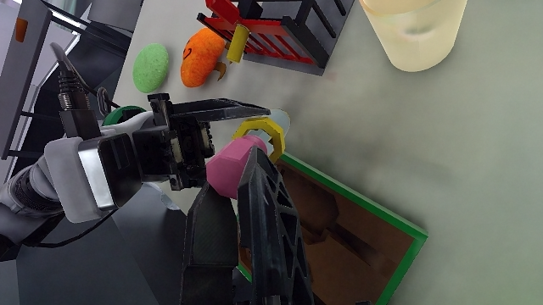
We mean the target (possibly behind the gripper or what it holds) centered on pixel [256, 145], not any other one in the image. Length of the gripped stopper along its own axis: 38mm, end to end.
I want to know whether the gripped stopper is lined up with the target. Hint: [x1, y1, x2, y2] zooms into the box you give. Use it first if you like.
[200, 100, 300, 200]
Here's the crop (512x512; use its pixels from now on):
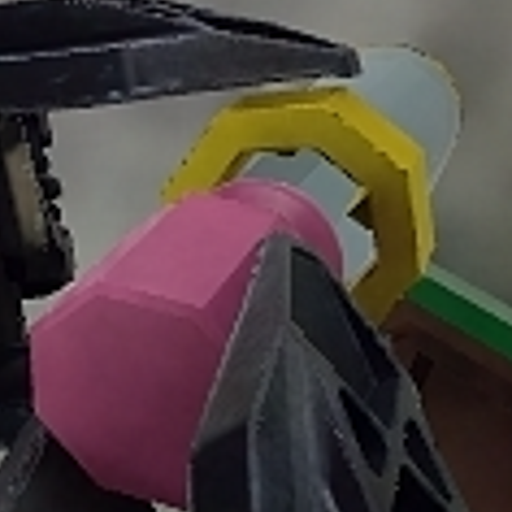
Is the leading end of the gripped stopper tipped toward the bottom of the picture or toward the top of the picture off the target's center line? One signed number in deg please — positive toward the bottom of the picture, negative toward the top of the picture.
-9
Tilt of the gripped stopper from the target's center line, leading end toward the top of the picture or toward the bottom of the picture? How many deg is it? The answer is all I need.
9 degrees up
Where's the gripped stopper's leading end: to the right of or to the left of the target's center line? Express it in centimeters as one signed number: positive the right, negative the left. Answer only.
0.0
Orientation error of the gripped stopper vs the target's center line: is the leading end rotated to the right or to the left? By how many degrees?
6 degrees right
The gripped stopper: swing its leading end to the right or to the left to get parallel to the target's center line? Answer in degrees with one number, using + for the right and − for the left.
-6
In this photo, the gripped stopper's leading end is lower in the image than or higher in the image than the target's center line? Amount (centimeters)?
0.1 cm higher
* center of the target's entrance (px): (289, 234)
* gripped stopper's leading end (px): (273, 245)
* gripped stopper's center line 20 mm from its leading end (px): (213, 321)
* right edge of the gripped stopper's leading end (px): (346, 253)
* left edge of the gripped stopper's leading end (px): (204, 237)
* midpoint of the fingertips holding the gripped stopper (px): (181, 311)
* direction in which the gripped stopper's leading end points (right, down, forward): [0.29, -0.46, 0.84]
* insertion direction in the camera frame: [0.19, -0.32, 0.93]
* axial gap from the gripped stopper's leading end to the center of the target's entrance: 0.7 cm
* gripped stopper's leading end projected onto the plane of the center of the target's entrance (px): (287, 229)
